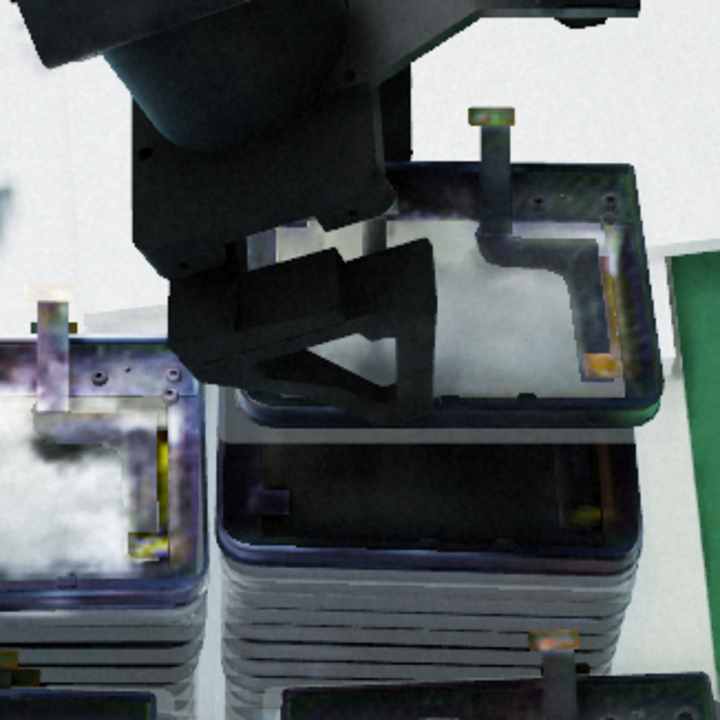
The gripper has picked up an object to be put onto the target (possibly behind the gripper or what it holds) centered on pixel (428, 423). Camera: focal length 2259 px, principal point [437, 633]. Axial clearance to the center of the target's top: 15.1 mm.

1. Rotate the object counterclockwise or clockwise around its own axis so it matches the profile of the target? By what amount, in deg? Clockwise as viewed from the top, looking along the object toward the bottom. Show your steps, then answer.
Across its bottom, its midline runs from [216, 298] to [662, 301]
Matched to the target, that would run from [216, 291] to [663, 307]
So it's rolled about 2° counterclockwise
=> Clockwise, 2°
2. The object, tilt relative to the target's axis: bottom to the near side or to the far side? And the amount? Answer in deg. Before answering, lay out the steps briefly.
If it were straight, the object would be seen about 40° from end-on
It's seen about 38° from end-on
Its top leans 40 - 38 = 2° to the near side, so its bottom points to the far side
=> Far side, 2°
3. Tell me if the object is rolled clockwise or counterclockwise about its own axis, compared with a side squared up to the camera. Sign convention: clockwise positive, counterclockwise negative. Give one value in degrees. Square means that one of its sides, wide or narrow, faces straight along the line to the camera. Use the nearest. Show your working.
Across its bottom, its midline runs from [216, 298] to [662, 301]
Square to the camera, that would run from [219, 265] to [663, 334]
So it's rolled about 11° counterclockwise
=> -11
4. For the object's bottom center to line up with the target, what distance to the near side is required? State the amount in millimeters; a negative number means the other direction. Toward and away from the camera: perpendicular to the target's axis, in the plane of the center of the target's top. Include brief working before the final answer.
Bottom at [441, 299], target at [428, 423]
Gap along the axis ≈ 15.1 mm
Pushed straight on, it lands at [436, 332]
Its miss has a component of 91.5 px to the far side
Scale that way ≈ 2.72 px/mm
Offset = 91.5 / 2.72 = 33.6 mm
=> 33.6
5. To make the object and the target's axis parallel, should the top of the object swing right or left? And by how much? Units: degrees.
Right, 1°
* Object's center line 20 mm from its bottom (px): [448, 255]
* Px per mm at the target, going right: 3.5
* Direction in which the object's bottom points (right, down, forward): [-0.09, 0.49, 0.87]
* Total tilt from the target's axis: 1°
